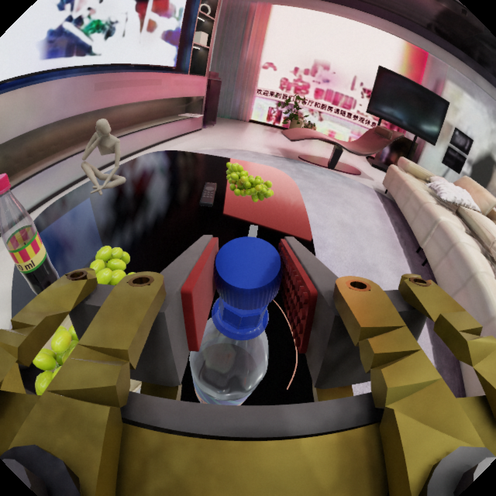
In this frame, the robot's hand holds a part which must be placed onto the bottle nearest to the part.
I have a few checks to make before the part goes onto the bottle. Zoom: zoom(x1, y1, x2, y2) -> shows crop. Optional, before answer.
zoom(200, 240, 310, 350)
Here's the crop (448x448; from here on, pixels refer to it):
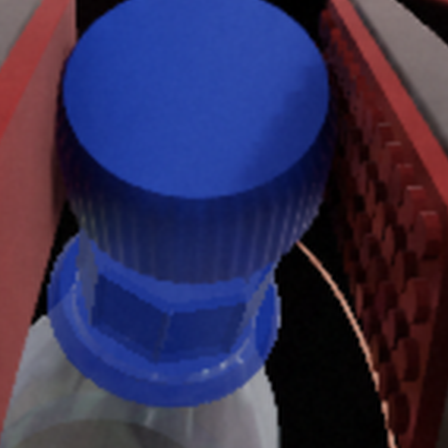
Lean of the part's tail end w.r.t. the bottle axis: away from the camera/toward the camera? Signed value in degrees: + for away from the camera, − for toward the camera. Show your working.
If it were straight, the part would be seen about 42° from end-on
It's seen about 32° from end-on
Its tail end leans 42 - 32 = 10° toward the camera, so its lower end points away from the camera
Final answer: -10
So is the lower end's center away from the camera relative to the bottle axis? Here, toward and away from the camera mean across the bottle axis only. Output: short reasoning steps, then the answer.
Lower end at (194, 165), bottle at (183, 229)
Gap along the axis ≈ 10.0 mm
Pushed straight on, it lands at (182, 217)
Its miss has a component of 10.8 px away from the camera
Scale that way ≈ 6.34 px/mm
Offset = 10.8 / 6.34 = 1.7 mm
Final answer: Yes
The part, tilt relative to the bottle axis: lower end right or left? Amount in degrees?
Right, 7°
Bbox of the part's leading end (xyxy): [64, 63, 325, 284]
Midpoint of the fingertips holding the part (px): (195, 81)
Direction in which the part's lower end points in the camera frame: [-0.01, 0.65, 0.76]
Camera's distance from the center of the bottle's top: 11.2 cm
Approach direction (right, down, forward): [-0.16, 0.75, 0.64]
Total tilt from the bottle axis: 13°
